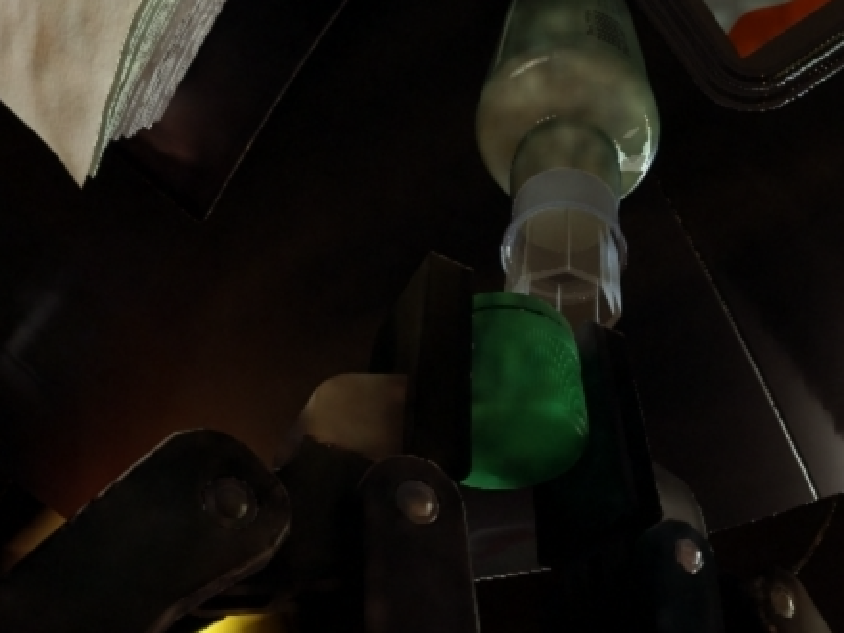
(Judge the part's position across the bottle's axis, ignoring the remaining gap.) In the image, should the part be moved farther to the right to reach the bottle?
Yes
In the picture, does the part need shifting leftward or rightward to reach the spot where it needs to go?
It needs shifting rightward.
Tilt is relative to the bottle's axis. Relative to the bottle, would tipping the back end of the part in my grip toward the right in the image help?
No
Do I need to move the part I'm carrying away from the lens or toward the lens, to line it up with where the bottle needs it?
I need to move it toward the lens.
